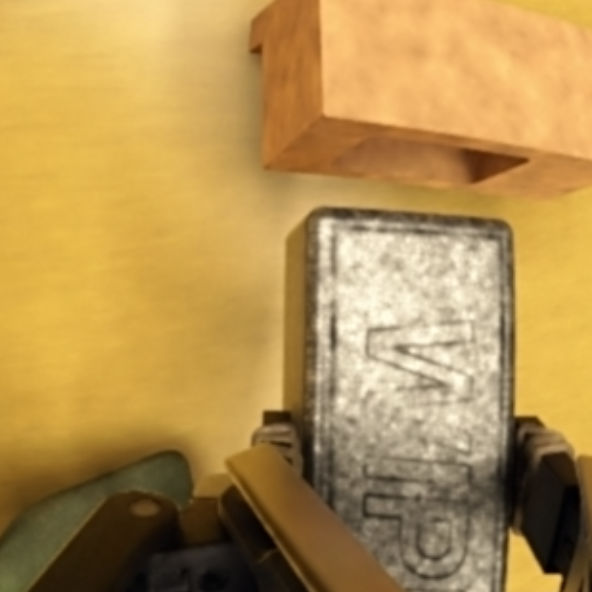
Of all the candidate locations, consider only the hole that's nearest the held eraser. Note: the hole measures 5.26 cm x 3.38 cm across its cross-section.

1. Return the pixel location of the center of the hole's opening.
(428, 162)
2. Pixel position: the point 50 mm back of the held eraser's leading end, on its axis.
(396, 430)
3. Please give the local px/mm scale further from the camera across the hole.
1.0
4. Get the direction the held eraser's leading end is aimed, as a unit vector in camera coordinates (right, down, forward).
[0.01, -1.00, 0.04]
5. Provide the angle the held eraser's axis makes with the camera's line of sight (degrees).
78 degrees
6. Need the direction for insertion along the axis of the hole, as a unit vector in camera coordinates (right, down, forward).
[0.00, -1.00, 0.03]
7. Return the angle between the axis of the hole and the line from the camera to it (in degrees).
74 degrees
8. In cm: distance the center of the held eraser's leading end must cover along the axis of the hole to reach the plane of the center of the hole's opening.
2.35 cm
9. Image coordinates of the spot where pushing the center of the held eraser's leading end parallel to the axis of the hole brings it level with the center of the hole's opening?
(392, 129)
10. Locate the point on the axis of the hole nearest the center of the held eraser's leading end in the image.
(431, 242)
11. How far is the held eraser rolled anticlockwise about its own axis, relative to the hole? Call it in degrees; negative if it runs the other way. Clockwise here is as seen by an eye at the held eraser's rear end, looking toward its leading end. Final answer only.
8
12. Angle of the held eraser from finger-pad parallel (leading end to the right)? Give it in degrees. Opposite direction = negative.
-1
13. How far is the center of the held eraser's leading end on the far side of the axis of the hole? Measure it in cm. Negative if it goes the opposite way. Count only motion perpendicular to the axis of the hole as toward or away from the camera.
-3.04
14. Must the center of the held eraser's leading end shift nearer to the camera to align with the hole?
No
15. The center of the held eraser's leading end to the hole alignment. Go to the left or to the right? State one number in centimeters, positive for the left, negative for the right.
-0.91
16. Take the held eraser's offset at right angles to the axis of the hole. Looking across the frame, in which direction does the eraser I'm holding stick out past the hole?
To the left.
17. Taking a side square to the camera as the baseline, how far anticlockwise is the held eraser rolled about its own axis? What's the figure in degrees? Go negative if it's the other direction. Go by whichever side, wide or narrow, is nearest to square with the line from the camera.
-19
